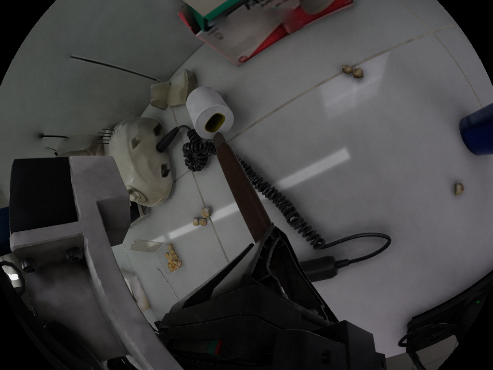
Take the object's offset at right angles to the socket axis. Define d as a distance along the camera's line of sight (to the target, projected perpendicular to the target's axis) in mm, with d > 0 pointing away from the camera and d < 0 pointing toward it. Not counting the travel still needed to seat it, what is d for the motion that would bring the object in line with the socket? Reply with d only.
-14.0
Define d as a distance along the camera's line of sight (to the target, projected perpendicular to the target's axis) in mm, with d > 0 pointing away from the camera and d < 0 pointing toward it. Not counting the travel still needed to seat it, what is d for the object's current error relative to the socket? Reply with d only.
14.0
